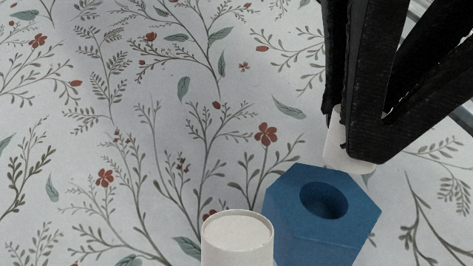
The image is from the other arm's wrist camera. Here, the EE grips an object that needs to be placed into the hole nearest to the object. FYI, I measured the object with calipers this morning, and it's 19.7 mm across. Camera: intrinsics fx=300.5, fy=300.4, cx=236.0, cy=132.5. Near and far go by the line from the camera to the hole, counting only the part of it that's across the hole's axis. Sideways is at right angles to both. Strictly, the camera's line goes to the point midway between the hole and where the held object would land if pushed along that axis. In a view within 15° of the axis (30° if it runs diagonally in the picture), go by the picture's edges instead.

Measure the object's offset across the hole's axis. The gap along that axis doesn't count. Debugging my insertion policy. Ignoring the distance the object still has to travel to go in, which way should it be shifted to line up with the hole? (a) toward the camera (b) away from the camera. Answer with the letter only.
a
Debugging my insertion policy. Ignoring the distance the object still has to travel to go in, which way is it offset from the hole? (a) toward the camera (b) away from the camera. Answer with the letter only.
b
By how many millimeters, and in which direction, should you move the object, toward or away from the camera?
4.9 mm toward the camera
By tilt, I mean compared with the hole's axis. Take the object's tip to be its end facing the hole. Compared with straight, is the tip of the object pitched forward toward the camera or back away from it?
The tip is pitched forward toward the camera.
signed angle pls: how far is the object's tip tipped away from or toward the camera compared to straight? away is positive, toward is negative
-9°
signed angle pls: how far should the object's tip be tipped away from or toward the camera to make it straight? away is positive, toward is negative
+9°
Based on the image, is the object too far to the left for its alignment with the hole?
No
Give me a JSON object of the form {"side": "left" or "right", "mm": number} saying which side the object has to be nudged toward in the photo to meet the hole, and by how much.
{"side": "left", "mm": 3.3}
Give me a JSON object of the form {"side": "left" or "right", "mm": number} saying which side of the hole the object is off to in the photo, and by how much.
{"side": "right", "mm": 3.3}
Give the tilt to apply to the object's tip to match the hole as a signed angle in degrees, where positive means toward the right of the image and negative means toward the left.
-6°
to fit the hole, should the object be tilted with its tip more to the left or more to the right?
left
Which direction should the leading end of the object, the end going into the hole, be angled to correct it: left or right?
left
